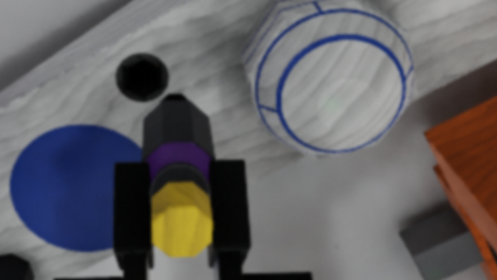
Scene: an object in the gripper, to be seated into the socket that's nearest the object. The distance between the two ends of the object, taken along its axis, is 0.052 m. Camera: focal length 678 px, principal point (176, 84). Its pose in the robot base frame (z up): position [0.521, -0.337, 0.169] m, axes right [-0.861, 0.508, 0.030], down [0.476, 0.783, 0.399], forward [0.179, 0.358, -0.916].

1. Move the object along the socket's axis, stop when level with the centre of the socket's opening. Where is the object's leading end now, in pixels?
(172, 70)
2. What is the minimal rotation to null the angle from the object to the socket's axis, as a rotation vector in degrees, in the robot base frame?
[-1, 0, 0]
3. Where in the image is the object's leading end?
(174, 103)
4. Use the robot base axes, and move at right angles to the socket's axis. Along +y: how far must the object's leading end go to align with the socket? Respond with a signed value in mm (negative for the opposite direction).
-2.3
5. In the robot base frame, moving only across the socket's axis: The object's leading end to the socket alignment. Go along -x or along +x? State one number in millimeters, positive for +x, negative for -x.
7.9
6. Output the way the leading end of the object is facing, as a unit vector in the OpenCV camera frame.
[-0.02, -0.38, 0.92]
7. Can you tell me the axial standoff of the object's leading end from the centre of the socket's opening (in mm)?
20.4 mm
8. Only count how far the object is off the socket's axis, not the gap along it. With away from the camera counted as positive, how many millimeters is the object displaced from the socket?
-2.0 mm
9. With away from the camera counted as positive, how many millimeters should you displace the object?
2.0 mm
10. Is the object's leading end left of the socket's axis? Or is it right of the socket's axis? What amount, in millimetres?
Right, 8.0 mm
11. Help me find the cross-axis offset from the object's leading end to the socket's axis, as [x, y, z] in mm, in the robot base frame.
[7.9, -2.3, 0.0]
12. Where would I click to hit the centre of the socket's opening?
(142, 77)
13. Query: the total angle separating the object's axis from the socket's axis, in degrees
1°
